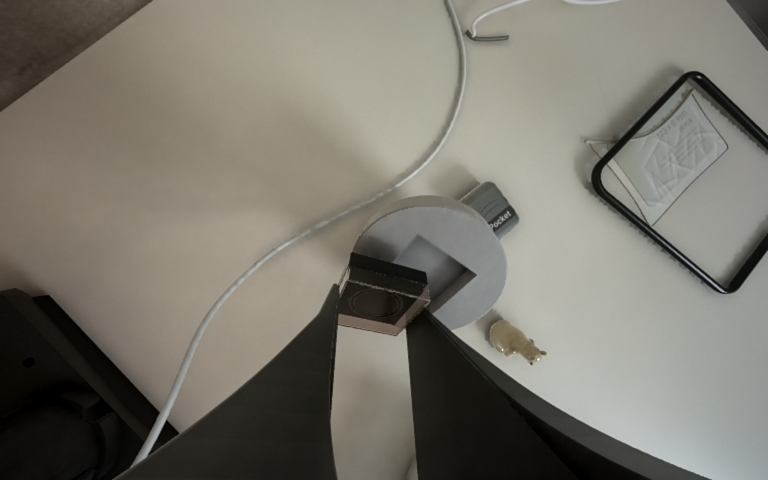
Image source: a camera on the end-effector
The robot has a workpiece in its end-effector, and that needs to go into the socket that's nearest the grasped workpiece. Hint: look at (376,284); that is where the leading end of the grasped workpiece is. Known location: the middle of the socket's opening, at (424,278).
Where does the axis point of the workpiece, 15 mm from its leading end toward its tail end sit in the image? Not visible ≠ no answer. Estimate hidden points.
(375,307)

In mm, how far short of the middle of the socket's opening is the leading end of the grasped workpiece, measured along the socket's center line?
11.2 mm

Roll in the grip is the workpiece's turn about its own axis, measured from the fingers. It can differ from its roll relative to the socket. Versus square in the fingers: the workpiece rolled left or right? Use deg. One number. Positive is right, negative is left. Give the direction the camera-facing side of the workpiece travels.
0.3

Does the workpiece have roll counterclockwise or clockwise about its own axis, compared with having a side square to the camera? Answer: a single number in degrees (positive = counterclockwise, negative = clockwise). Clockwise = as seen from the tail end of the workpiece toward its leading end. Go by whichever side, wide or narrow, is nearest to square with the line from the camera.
-18.1

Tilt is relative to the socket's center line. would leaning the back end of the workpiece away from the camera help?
no

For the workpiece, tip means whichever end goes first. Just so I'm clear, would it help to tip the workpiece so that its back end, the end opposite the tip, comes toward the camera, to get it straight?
Yes

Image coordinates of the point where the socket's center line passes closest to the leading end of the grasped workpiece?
(424,291)

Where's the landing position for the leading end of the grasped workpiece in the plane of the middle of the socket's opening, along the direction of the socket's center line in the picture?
(379,272)

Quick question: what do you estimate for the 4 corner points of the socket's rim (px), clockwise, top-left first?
(417,233), (478,275), (429,316), (375,282)

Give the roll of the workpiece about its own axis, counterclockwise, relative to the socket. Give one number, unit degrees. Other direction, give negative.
11.7

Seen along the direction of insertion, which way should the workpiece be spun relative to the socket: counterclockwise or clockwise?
It should be spun clockwise.

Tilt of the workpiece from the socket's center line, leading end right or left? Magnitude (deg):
Left, 7.6°

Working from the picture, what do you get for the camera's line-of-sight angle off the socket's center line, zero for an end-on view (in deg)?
36.6°

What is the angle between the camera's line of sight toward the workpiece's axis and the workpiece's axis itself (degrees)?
53.7°

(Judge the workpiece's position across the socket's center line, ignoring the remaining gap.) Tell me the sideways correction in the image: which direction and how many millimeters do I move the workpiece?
Right, 27.1 mm

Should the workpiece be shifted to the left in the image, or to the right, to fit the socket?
It should be shifted to the right.
